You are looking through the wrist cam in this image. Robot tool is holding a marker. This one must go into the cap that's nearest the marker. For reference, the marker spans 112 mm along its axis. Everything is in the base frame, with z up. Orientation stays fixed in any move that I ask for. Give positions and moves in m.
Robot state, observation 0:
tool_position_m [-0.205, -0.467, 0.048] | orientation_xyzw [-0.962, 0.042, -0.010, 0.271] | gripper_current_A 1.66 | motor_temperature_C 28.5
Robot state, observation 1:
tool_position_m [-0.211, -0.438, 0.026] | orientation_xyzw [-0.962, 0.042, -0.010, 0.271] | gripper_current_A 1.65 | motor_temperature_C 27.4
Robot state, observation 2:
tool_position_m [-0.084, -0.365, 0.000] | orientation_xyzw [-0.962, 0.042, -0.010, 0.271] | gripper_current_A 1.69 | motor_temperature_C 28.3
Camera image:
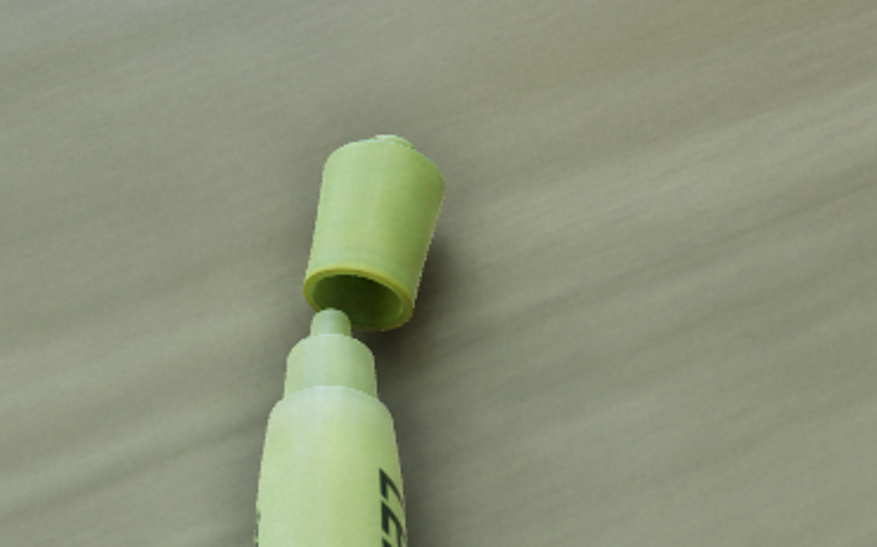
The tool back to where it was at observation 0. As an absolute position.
[-0.205, -0.467, 0.048]
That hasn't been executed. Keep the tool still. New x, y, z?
[-0.084, -0.365, 0.000]
